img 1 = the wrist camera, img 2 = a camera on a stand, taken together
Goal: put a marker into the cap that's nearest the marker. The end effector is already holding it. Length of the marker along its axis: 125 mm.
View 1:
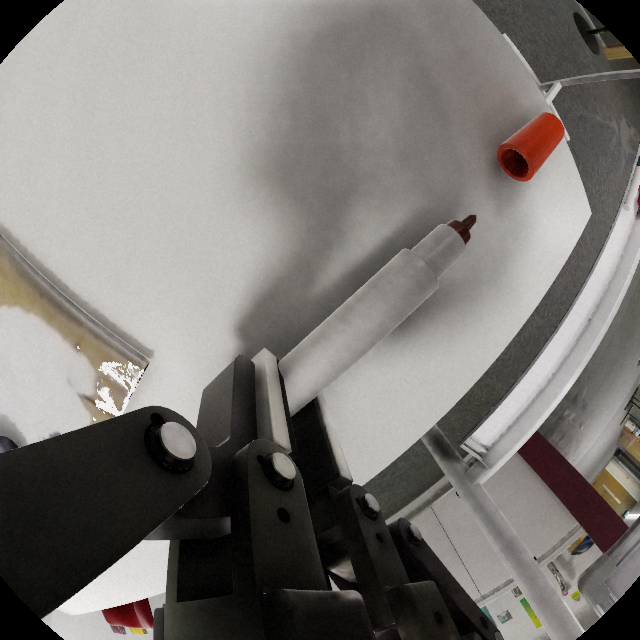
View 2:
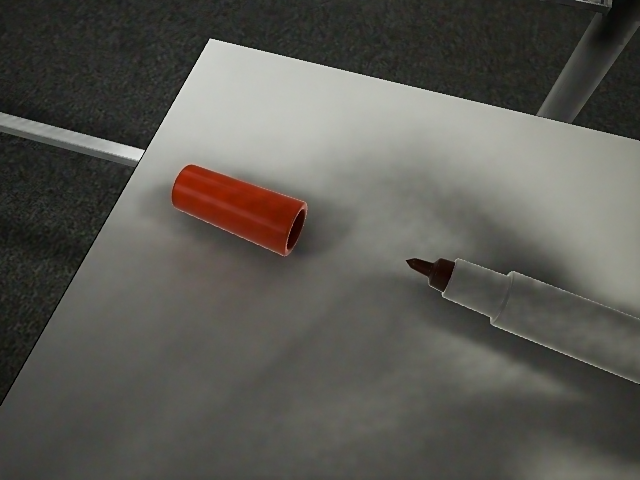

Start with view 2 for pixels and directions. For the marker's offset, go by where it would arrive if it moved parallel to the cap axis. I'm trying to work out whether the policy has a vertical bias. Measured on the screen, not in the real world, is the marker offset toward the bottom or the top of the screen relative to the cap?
Top

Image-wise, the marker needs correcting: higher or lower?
Lower

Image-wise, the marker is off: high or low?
High

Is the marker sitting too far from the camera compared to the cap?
No

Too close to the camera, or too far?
Too close.
